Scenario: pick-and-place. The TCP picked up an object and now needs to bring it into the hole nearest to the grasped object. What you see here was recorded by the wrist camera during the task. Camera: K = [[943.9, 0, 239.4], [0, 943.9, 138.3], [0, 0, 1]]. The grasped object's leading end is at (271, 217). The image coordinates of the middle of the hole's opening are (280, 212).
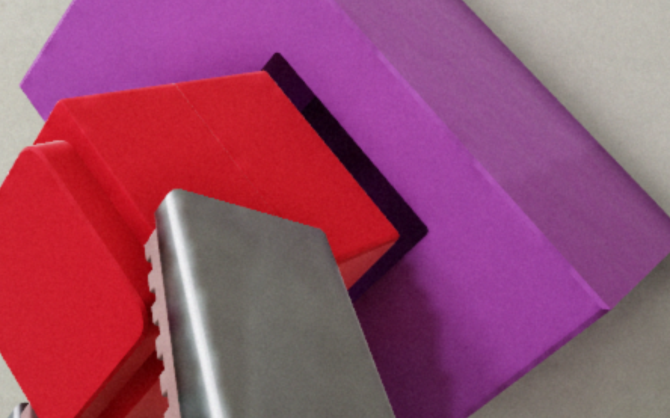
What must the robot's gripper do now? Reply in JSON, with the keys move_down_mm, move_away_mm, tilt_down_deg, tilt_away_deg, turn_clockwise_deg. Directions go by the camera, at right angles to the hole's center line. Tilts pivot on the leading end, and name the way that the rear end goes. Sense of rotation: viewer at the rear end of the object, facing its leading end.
{"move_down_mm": -0.3, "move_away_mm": 0.2, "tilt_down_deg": 0, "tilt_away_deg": -4, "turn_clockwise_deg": 1}

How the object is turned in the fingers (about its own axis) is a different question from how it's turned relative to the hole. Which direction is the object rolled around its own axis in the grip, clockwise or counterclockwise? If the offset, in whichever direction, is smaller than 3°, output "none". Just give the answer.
none

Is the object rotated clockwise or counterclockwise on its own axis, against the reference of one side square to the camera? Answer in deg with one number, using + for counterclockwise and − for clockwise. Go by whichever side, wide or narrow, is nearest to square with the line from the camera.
25
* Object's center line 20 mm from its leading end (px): (179, 248)
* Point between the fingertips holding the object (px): (157, 345)
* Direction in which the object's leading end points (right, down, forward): [0.64, -0.14, 0.75]
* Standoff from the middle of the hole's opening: 2.9 mm
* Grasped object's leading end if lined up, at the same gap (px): (269, 215)
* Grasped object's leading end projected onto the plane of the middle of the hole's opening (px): (282, 214)
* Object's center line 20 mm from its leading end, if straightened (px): (187, 246)
